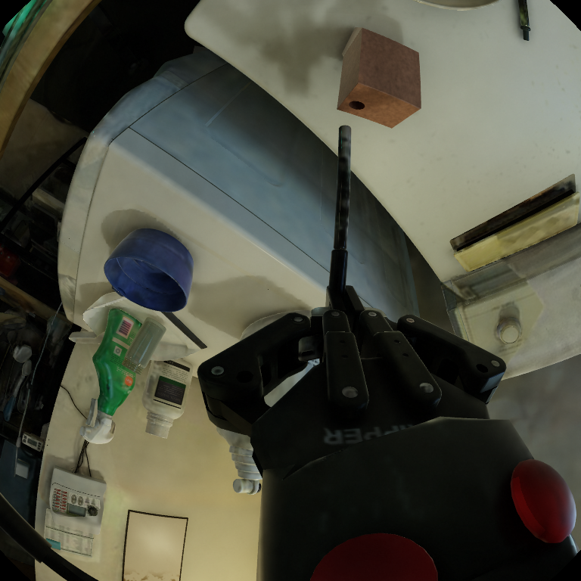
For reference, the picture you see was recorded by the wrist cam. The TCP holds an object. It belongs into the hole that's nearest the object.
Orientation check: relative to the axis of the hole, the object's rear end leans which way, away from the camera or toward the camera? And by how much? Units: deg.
0.2° toward
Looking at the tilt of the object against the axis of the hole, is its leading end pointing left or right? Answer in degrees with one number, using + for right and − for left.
-5.2
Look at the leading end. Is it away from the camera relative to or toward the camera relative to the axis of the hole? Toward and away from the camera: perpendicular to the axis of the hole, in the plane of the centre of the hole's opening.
Away
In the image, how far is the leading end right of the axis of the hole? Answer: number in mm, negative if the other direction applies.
-6.2
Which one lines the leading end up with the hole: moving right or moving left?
Right
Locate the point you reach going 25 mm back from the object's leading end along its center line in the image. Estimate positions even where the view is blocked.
(344, 160)
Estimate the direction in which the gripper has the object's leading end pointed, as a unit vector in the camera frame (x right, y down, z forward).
[0.06, -0.99, -0.11]
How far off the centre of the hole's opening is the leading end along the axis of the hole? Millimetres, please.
17.8 mm
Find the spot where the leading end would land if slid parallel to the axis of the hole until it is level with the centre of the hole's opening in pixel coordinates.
(347, 106)
